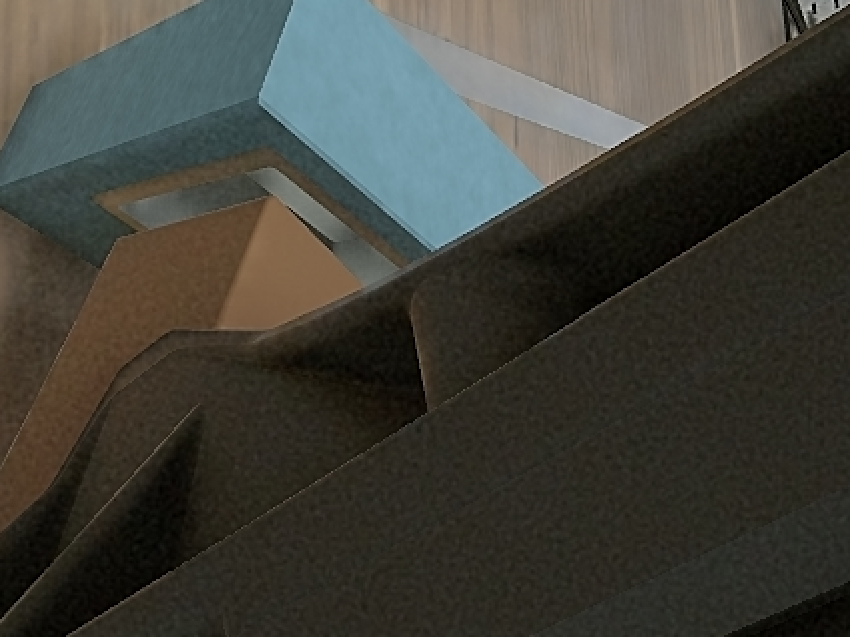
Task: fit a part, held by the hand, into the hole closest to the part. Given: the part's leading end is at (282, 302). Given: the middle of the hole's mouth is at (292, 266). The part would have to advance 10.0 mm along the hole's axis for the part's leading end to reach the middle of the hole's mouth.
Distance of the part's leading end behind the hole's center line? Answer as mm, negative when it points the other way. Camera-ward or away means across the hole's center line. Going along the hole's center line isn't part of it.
-5.7
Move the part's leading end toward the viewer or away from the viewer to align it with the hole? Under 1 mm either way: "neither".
Away
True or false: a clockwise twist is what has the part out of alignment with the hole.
True
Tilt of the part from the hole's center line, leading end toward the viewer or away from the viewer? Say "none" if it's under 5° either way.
Away
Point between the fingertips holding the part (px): (283, 459)
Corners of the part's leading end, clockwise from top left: (117, 235), (273, 190), (448, 369), (289, 382)
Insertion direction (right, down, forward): [0.30, -0.86, 0.41]
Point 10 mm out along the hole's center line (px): (277, 311)
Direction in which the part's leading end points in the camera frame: [0.32, -0.78, 0.54]
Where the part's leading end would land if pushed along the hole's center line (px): (297, 255)
